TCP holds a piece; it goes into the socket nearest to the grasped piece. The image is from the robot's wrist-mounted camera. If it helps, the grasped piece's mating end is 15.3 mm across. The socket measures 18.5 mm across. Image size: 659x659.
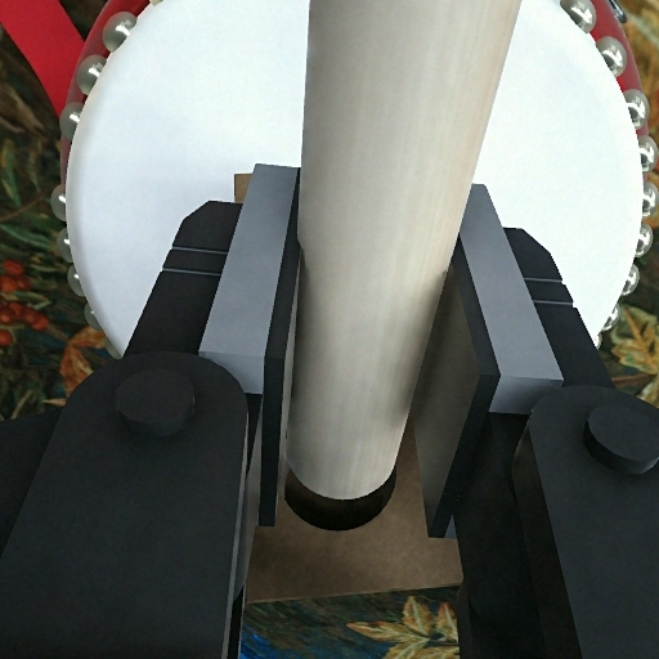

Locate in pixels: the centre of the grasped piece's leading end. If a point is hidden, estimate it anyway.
(339, 456)
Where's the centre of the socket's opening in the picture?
(337, 468)
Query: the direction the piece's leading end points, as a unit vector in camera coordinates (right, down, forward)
[-0.09, 0.73, 0.68]
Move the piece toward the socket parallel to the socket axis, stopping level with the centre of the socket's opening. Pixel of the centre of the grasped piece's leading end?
(337, 471)
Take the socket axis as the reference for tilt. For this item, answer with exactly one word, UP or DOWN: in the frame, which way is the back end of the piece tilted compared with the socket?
UP
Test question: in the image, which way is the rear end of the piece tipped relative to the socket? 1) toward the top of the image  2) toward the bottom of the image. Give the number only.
1
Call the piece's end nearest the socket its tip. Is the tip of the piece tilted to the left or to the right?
The tip is tilted to the left.
